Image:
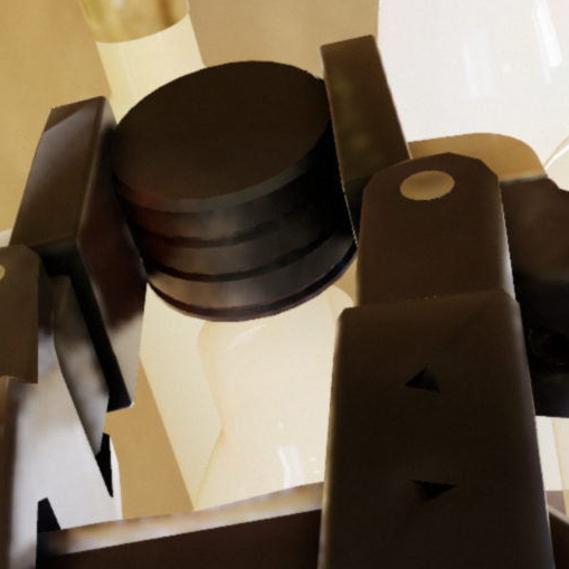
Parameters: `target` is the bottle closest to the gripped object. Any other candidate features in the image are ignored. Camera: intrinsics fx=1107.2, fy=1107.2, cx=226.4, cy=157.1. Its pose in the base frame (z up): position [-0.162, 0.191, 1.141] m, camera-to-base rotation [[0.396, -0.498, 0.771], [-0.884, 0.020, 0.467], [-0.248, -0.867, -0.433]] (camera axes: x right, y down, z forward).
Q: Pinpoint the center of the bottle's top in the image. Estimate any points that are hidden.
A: [275, 327]
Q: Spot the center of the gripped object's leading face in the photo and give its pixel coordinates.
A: [253, 239]
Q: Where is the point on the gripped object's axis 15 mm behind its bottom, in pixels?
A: [225, 150]
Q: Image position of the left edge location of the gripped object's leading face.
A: [144, 272]
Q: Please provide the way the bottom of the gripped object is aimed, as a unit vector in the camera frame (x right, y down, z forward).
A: [0.24, 0.78, 0.58]
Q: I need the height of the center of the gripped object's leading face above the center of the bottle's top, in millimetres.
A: 24.8 mm
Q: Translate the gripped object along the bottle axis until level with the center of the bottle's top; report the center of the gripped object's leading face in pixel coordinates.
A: [295, 387]
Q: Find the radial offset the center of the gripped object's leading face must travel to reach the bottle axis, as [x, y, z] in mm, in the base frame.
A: [13.0, 8.2, 0.0]
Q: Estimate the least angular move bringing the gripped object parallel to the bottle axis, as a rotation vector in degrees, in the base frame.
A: [-4, 9, 0]
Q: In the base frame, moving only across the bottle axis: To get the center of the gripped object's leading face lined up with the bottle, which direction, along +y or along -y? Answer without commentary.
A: +y
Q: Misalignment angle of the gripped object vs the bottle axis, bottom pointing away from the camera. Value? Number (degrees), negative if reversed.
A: 10
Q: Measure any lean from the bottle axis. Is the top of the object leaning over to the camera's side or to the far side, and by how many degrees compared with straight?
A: To the camera's side, 10 degrees.
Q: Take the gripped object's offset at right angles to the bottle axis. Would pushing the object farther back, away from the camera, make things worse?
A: No
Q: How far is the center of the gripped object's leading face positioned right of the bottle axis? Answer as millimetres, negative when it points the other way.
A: 0.3
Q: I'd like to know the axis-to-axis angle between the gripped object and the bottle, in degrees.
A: 10 deg
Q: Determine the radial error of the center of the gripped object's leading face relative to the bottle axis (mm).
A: 15.4 mm
